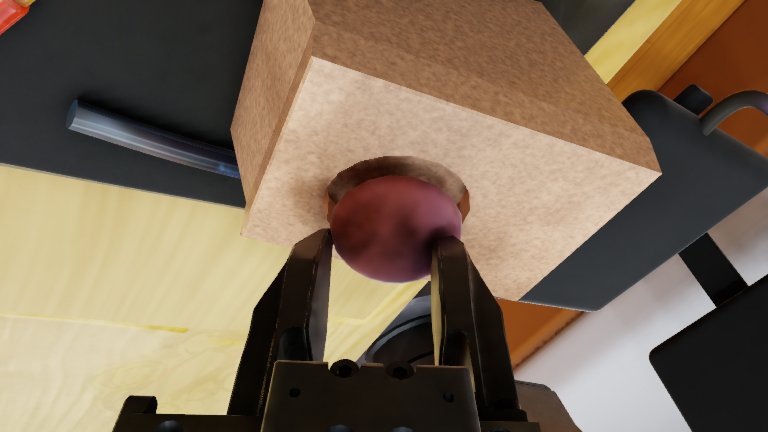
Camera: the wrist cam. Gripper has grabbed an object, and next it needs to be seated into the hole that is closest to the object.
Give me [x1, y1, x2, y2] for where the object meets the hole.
[200, 50, 510, 360]
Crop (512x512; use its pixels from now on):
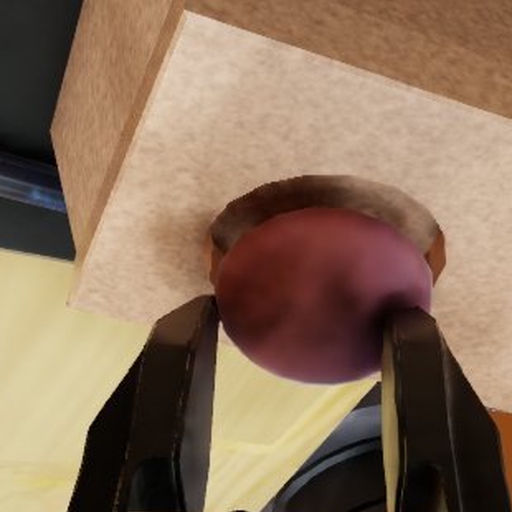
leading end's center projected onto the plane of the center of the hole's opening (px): (323,271)
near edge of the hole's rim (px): (323,173)
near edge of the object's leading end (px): (323,202)
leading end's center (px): (323,285)
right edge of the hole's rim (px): (447,258)
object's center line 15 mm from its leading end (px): (323,344)
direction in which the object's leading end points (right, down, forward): [0.01, -0.67, 0.74]
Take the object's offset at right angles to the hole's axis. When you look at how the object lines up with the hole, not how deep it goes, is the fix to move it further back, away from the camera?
No
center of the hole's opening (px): (324,259)
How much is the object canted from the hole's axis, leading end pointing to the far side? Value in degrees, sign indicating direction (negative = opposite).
9.2
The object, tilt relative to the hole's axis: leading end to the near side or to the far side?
far side
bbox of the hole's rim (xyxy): [202, 174, 445, 330]
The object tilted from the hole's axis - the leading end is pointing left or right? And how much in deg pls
right, 0.2 deg
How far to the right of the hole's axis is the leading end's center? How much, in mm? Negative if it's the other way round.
-0.1
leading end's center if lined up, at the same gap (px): (324,273)
